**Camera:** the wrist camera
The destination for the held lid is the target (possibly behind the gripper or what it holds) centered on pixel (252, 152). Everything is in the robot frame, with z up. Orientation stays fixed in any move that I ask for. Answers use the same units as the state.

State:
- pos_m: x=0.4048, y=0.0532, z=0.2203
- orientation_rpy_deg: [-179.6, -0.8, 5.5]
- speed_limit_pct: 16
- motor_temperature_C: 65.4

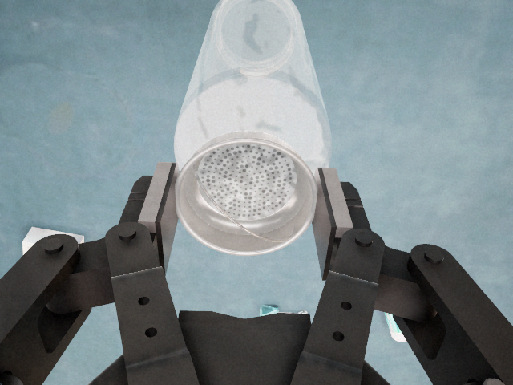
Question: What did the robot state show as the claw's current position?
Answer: x=0.4048, y=0.0532, z=0.2203

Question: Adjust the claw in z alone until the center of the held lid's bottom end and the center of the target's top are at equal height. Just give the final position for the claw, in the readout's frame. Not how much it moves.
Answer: x=0.4048, y=0.0532, z=0.2003
